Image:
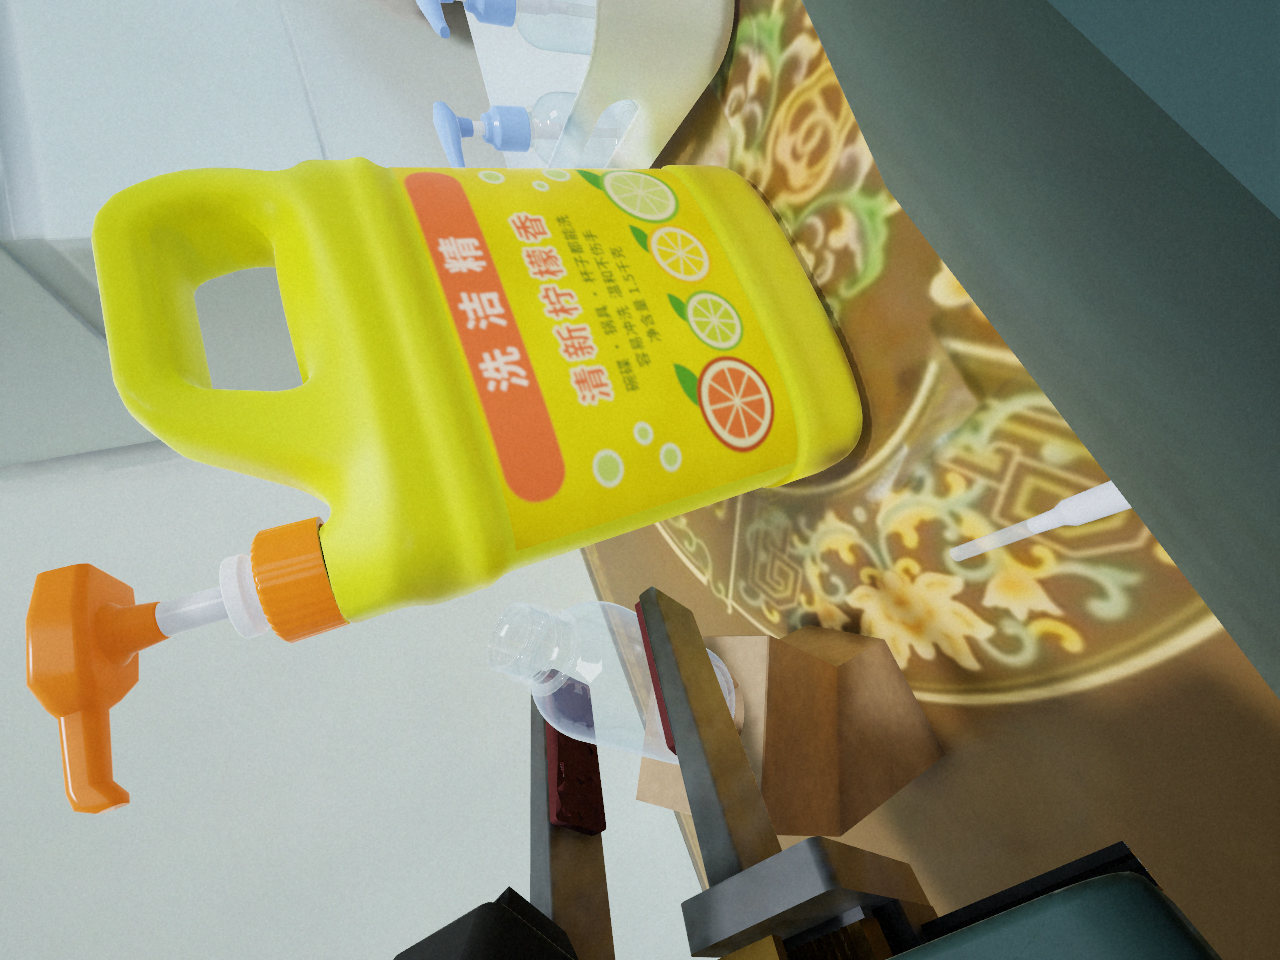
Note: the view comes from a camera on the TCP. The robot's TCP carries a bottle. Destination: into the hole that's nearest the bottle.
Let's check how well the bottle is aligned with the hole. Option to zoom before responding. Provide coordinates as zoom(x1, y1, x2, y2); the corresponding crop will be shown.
zoom(440, 460, 910, 930)
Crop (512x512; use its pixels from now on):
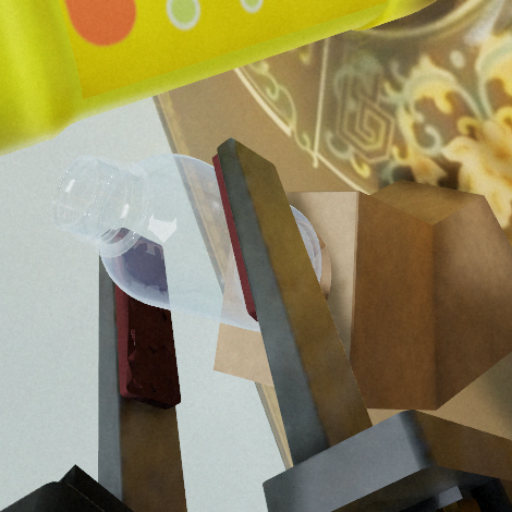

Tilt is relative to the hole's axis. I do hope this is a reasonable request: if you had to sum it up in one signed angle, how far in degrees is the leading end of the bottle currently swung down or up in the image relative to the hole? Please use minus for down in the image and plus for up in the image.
-3°

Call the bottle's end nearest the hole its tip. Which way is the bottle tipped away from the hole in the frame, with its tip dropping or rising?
dropping

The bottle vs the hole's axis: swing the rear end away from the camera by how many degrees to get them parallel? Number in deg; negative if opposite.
1

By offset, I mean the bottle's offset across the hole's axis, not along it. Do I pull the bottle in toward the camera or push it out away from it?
Push it out away from the camera, 16 mm.

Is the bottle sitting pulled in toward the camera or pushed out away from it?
Pulled in toward the camera, 16 mm.
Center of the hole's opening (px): [285, 274]
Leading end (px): [275, 266]
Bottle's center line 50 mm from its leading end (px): [151, 220]
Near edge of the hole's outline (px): [330, 286]
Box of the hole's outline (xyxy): [245, 219, 331, 335]
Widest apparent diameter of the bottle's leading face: 124 px
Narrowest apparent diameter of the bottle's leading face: 93 px
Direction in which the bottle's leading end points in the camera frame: [0.65, 0.48, 0.59]
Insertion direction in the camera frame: [0.67, 0.43, 0.60]
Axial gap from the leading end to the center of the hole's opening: 26 mm
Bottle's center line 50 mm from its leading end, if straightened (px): [146, 231]
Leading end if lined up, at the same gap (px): [235, 261]
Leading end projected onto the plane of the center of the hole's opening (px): [325, 279]
